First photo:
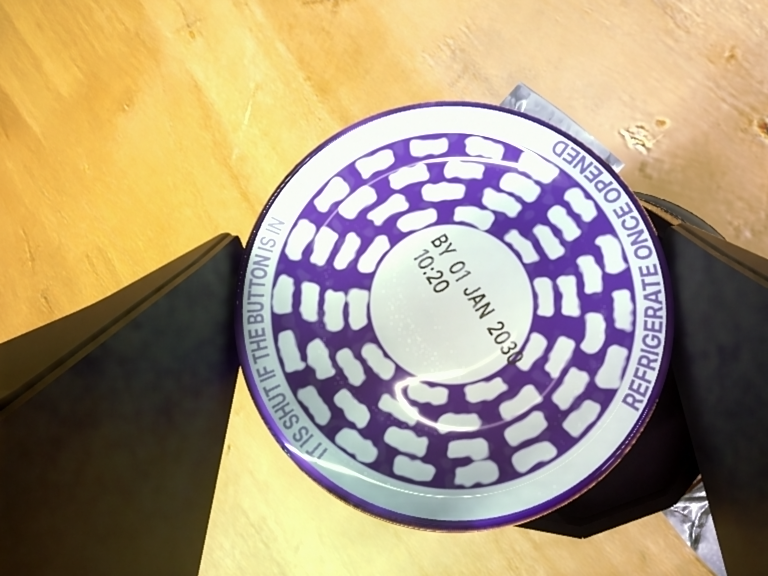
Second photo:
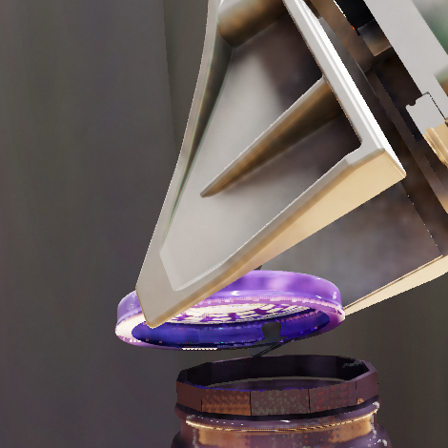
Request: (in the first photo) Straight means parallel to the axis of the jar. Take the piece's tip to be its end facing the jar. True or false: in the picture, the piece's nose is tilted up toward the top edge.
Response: False
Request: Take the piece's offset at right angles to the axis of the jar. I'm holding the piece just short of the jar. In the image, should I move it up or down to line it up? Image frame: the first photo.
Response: down
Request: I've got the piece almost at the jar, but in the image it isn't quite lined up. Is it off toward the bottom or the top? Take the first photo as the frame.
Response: top
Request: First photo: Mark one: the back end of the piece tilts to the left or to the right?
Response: right
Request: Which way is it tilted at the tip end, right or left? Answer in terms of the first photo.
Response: left
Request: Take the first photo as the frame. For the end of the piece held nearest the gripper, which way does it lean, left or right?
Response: right
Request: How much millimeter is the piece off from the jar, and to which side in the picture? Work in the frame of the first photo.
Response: 13.9 mm to the left
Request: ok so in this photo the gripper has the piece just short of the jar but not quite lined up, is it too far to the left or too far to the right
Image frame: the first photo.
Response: too far to the left
